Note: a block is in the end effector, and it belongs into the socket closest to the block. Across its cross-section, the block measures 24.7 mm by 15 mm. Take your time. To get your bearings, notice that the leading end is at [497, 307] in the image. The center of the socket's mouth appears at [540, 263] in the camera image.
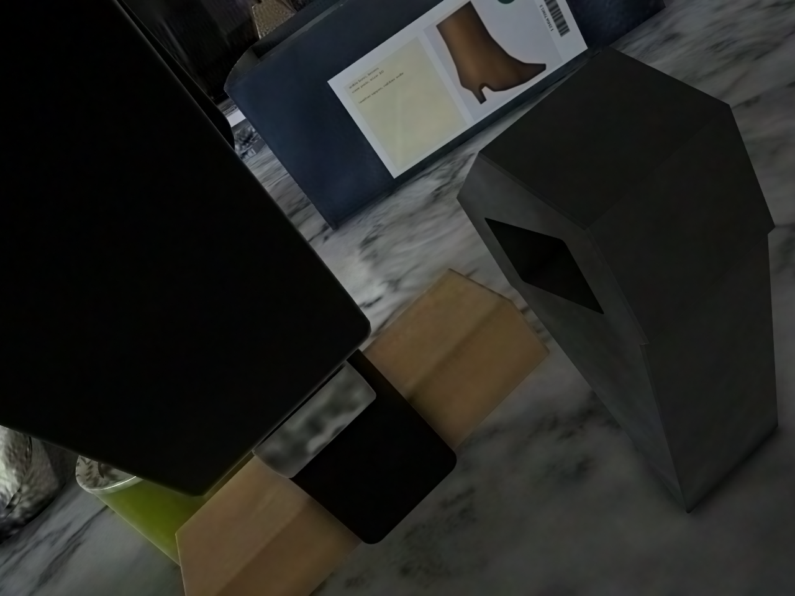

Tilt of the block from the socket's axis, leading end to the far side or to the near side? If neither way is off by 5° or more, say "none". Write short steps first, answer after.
Leading end at [497, 307]
50 mm back along its center line: [310, 491]
If it were straight, that would be at [298, 480]
The difference has a component of 2.0 px to the far side
At about 0.71 px/mm, that's 2.0 / 0.71 = 2.8 mm
Its rear end leans asin(2.8 / 50) = 3° that way, so its leading end points to the near side
Final answer: none
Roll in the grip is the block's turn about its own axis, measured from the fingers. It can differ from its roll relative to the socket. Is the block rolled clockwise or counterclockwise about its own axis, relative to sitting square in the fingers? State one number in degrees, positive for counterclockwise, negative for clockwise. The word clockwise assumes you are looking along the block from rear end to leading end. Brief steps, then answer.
Across its leading end, its midline runs from [477, 280] to [517, 331]
Square in the fingers, that would run from [478, 281] to [516, 331]
So it's rolled about 1° counterclockwise
Final answer: 1
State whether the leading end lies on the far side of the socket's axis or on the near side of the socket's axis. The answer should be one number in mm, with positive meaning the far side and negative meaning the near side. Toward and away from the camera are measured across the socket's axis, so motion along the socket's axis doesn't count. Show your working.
Leading end at [497, 307], socket at [540, 263]
Gap along the axis ≈ 11.2 mm
Pushed straight in, it lands at [539, 270]
Its miss has a component of 5.8 px to the far side
Scale that way ≈ 1.71 px/mm
Offset = 5.8 / 1.71 = 3.4 mm
Final answer: 3.4
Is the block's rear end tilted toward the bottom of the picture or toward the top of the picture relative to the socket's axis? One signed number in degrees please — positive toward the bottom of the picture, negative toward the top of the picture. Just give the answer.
3
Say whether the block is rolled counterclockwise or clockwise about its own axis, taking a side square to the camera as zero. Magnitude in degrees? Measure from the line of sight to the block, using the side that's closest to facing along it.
34° clockwise
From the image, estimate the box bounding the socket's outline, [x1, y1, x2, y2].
[483, 216, 605, 315]
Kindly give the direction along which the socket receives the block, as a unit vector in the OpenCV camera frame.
[0.76, -0.64, 0.15]
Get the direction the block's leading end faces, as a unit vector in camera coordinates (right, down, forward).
[0.72, -0.69, 0.10]
